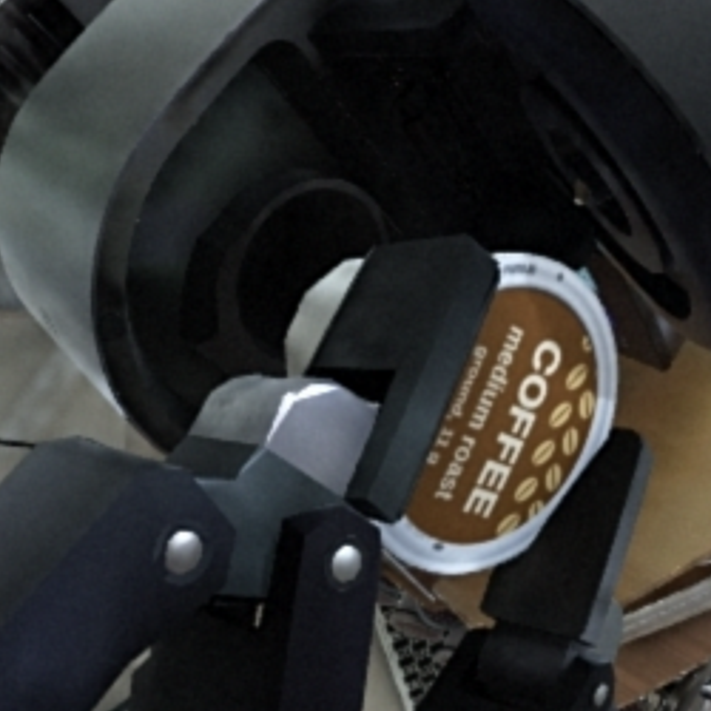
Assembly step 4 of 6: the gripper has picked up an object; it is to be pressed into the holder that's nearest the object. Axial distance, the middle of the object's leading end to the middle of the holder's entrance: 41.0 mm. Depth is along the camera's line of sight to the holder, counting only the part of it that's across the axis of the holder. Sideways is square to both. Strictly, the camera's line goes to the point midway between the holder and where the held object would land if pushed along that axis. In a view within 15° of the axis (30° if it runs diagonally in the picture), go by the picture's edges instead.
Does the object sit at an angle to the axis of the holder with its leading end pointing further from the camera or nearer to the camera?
Further

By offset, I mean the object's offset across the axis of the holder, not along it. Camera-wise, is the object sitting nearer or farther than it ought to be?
nearer
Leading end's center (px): [367, 347]
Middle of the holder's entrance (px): [313, 277]
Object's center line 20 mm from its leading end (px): [418, 376]
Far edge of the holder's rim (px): [369, 308]
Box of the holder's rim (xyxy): [236, 188, 383, 361]
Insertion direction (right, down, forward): [-0.70, -0.31, 0.65]
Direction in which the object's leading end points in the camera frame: [-0.53, -0.20, 0.82]
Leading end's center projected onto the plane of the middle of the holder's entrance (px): [257, 286]
